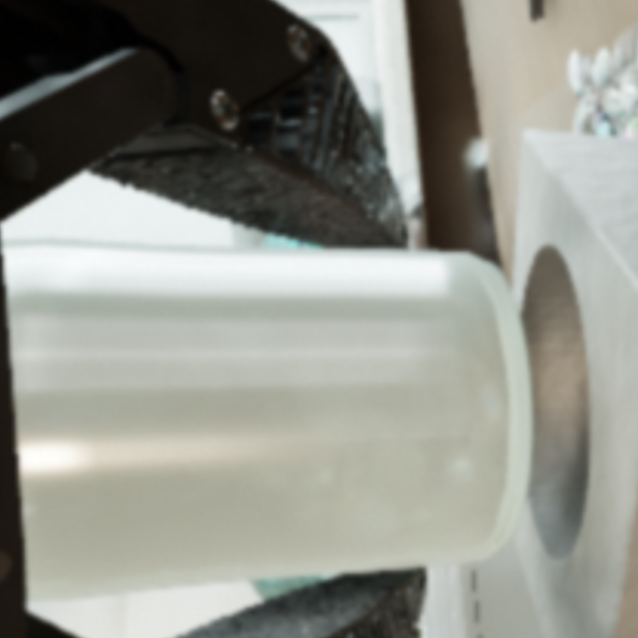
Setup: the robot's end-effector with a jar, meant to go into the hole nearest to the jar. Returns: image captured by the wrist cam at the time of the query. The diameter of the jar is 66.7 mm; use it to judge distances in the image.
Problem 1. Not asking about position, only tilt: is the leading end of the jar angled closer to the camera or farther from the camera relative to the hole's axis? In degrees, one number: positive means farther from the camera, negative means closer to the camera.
4
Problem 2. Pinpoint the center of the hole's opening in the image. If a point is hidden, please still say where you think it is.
x=548, y=405
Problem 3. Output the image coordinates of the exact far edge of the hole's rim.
x=518, y=406
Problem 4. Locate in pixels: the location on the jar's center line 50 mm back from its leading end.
x=248, y=415
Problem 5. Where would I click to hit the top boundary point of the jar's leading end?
x=494, y=270
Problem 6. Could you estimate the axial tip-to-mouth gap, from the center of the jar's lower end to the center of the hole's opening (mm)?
8.7 mm
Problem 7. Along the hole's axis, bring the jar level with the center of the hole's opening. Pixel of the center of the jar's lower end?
x=538, y=406
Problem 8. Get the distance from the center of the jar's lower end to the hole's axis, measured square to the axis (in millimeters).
10.2 mm
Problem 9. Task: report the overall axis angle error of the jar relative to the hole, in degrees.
4°
